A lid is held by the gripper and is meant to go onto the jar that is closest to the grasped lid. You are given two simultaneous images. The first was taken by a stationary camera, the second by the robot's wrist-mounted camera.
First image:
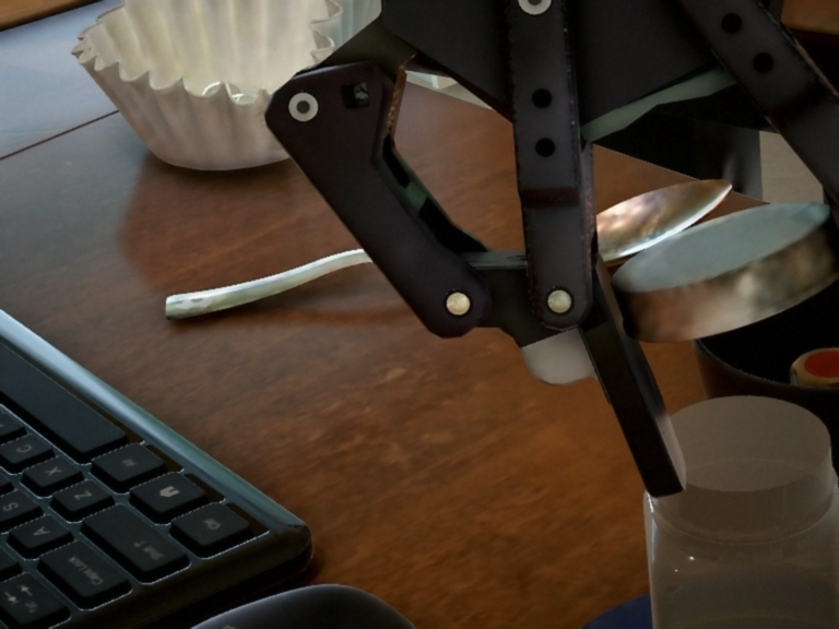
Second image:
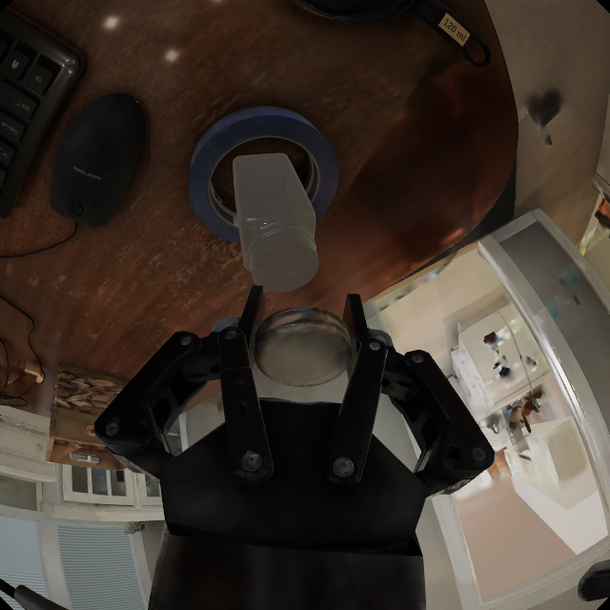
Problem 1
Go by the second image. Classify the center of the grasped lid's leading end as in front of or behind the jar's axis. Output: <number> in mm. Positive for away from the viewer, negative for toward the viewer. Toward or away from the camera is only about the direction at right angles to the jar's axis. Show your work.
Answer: The second image: leading end at (302, 342), jar at (286, 270)
The first image: leading end at (736, 294), jar at (740, 440)
Let g be the gap along the axis, d the offset away from the second image's camera, and s the offset to the right in the second image
s ≈ -1.6 mm
In the second image it looks 34.7 mm out along the axis: 0.74 g + 0.68 d = 34.7
In the first image it looks 28.2 mm out along the axis: 0.84 g - 0.53 d + 0.15 s = 28.2
Solving: g = 39.2 mm, d = 8.4 mm
So: 8.4
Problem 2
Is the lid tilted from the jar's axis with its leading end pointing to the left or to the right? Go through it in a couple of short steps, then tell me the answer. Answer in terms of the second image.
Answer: Leading end at (302, 342)
10 mm back along its center line: (302, 358)
If it were straight, that would be at (308, 361)
The difference has a component of 4.4 px to the left
At about 2.22 px/mm, that's 4.4 / 2.22 = 2.0 mm
Its tail end leans asin(2.0 / 10) = 12° that way, so its leading end points to the right
So: right
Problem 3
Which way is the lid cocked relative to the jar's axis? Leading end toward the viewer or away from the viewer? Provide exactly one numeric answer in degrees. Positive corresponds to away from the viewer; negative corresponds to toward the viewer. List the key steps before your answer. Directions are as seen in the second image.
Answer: Leading end at (302, 342)
10 mm back along its center line: (302, 358)
If it were straight, that would be at (308, 361)
The difference has a component of 2.5 px toward the viewer
At about 0.92 px/mm, that's 2.5 / 0.92 = 2.7 mm
Its tail end leans asin(2.7 / 10) = 16° that way, so its leading end points away from the viewer
So: 16
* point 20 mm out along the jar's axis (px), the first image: (735, 357)
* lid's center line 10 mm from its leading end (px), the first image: (720, 247)
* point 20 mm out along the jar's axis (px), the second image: (294, 299)
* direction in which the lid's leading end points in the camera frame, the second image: [0.00, -0.63, 0.77]
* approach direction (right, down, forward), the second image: [-0.24, -0.78, 0.57]
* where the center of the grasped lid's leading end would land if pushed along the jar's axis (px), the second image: (286, 281)
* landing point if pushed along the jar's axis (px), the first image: (745, 464)
